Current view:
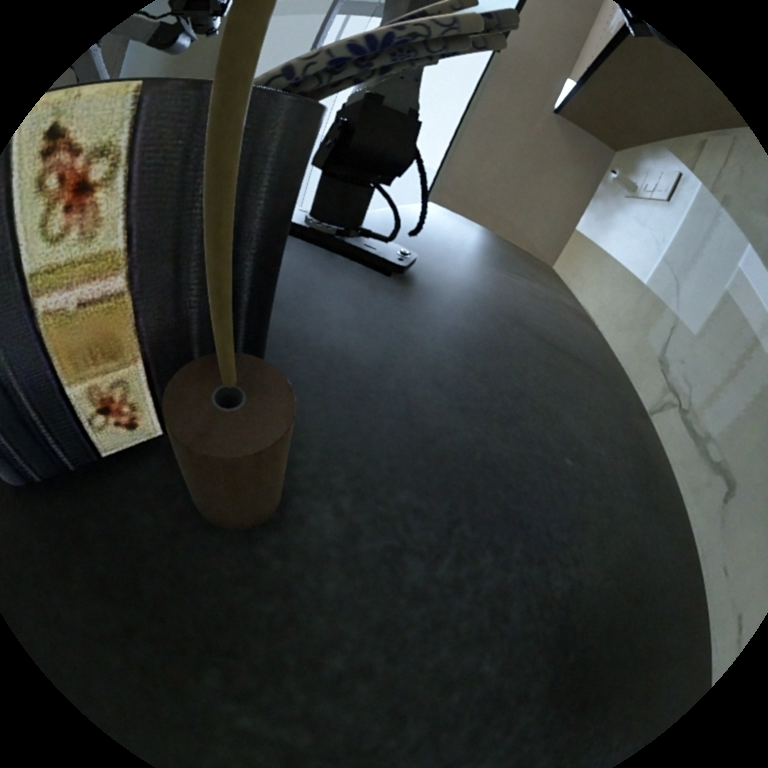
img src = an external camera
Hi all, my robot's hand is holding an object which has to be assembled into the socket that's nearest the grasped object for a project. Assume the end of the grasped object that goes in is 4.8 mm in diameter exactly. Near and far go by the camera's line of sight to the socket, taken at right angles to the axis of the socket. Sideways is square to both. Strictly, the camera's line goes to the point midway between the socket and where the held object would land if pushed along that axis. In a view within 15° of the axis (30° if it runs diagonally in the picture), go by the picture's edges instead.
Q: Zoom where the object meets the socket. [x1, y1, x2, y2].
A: [160, 290, 300, 430]
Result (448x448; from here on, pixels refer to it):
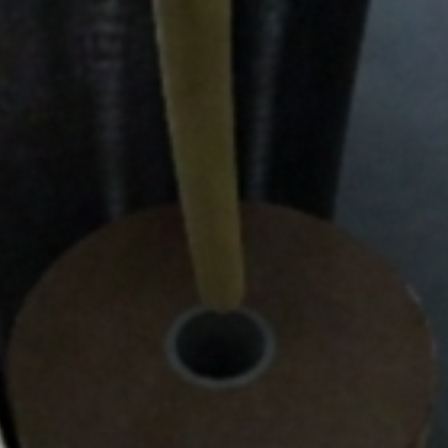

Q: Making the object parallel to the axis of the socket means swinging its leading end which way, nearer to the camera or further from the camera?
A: nearer

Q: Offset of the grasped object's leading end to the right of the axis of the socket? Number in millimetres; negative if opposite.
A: 0.3

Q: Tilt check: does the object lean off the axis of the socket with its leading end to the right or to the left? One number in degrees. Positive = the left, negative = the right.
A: -5.7

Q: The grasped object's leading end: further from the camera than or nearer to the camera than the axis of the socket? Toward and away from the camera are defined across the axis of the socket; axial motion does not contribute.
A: further
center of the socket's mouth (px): (220, 343)
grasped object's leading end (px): (223, 299)
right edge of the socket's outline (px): (266, 342)
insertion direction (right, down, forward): [-0.34, 0.70, 0.63]
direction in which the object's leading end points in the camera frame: [-0.26, 0.66, 0.70]

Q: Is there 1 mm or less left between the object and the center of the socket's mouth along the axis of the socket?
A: no
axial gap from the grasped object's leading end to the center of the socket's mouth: 3.1 mm
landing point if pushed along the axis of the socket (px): (224, 325)
